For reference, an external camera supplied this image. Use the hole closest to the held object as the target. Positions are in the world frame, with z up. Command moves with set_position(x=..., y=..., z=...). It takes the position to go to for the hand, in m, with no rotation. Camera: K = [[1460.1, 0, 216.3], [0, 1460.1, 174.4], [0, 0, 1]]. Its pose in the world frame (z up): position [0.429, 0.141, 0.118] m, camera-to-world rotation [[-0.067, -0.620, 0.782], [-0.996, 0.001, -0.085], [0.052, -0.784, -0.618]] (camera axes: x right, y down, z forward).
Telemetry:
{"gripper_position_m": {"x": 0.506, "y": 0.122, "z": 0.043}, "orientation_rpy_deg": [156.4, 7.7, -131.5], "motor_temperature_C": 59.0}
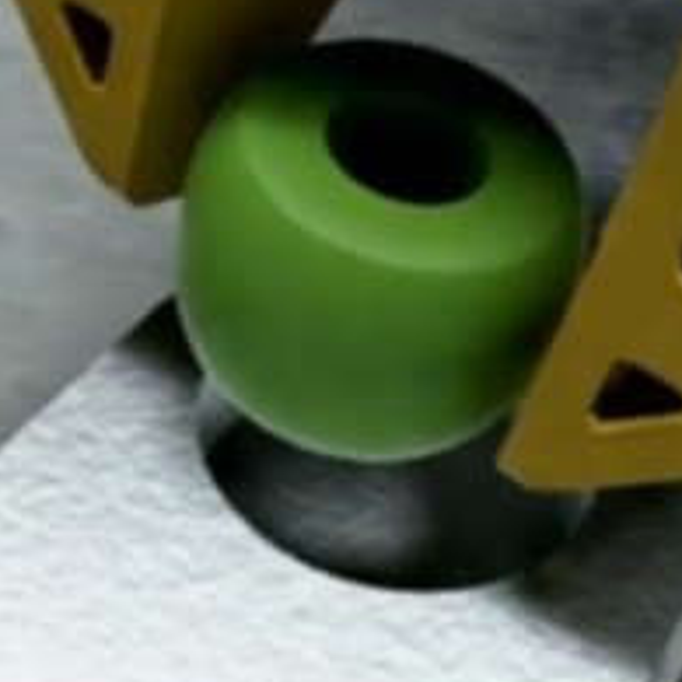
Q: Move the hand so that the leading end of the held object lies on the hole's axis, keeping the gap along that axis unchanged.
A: set_position(x=0.503, y=0.118, z=0.043)
